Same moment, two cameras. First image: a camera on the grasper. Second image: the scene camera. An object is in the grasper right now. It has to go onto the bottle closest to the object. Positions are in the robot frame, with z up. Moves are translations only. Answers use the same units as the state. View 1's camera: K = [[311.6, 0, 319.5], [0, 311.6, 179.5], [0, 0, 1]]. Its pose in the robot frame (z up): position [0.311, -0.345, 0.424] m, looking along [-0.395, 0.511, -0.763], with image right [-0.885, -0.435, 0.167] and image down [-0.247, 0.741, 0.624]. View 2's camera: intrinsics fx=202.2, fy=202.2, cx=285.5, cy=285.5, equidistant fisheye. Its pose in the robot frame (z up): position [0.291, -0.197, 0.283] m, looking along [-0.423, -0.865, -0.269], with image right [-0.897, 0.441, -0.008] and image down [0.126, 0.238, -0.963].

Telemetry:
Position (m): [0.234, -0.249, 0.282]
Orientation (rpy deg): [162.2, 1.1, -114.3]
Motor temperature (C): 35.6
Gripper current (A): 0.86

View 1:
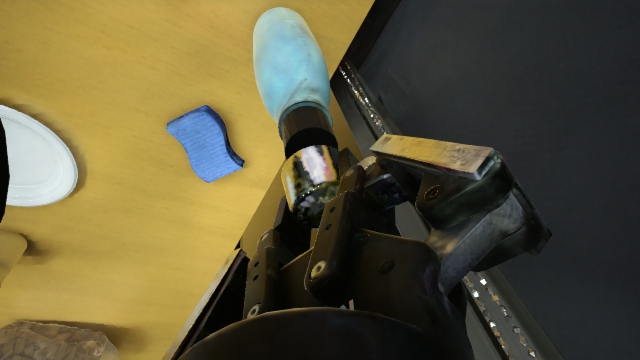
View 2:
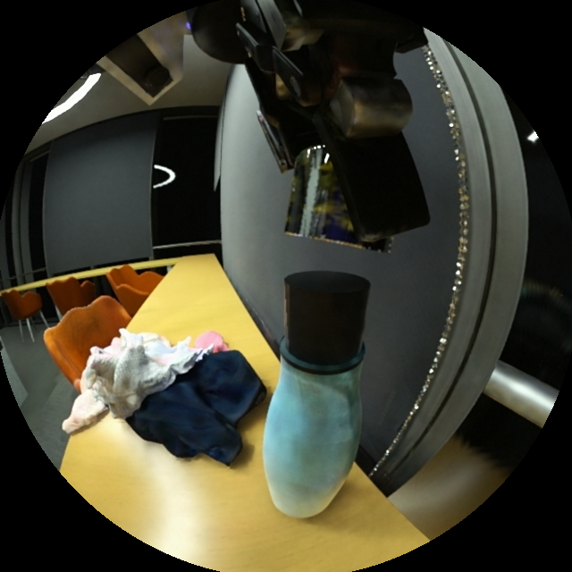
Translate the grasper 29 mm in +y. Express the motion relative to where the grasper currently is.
[0.000, 0.029, 0.000]
